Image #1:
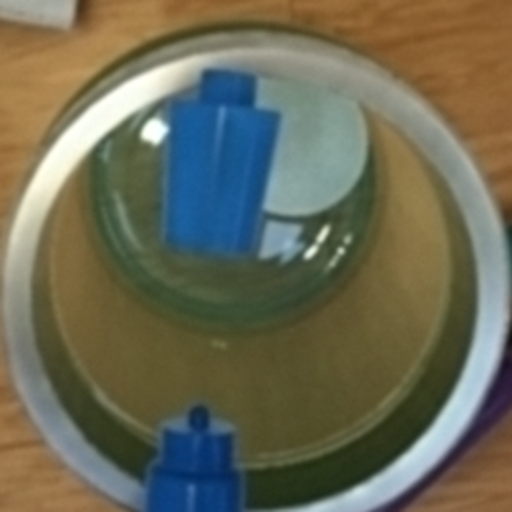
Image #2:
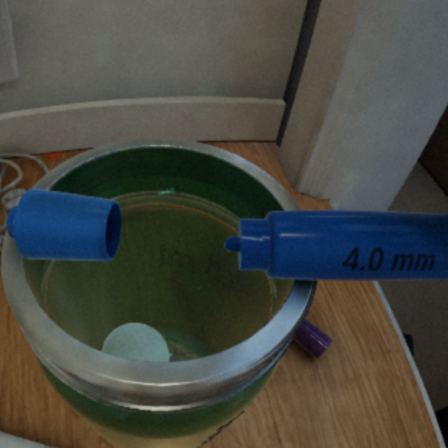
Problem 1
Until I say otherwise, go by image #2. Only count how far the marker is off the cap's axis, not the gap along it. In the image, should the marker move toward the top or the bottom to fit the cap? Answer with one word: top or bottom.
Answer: top
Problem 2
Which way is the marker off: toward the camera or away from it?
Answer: Away from the camera, 3.4 mm.
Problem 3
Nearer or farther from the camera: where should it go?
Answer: nearer
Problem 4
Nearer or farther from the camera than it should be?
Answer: farther
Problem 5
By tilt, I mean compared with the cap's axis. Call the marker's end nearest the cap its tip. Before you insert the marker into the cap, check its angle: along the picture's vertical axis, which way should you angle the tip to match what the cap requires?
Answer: Up
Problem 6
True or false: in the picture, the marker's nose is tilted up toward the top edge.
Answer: False
